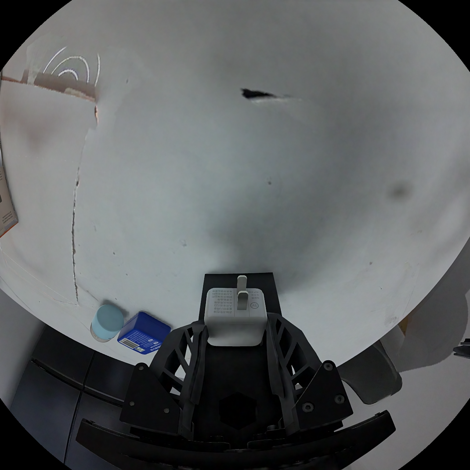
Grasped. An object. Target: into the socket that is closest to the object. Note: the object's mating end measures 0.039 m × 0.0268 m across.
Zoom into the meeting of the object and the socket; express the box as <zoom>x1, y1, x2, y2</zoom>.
<zoom>180, 280, 290, 390</zoom>
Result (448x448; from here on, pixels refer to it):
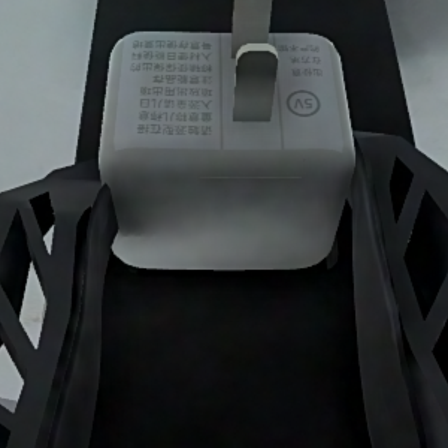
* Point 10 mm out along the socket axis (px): [229, 185]
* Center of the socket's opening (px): [230, 211]
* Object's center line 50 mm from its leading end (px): [231, 37]
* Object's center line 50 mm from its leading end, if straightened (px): [212, 44]
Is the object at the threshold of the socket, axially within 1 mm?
No
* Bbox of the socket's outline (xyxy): [122, 149, 340, 274]
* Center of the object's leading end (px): [220, 214]
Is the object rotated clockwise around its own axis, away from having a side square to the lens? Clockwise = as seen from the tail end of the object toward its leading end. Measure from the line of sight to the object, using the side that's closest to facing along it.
No
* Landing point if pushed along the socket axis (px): [220, 224]
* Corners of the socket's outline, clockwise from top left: [131, 153], [326, 149], [340, 269], [122, 274]
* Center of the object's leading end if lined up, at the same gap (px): [229, 200]
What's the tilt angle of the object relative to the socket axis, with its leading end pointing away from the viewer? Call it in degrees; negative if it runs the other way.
-1
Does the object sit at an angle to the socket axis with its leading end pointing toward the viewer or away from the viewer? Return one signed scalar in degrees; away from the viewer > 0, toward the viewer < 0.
-1
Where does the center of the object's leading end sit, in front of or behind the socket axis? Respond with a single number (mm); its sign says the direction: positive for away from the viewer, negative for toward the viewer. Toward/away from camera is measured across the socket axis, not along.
-3.0
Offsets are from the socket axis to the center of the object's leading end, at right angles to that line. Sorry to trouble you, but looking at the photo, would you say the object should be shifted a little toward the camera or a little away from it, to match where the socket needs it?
away
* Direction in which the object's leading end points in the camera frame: [-0.04, 0.86, 0.51]
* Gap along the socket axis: 4.3 mm
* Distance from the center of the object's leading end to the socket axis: 3.6 mm
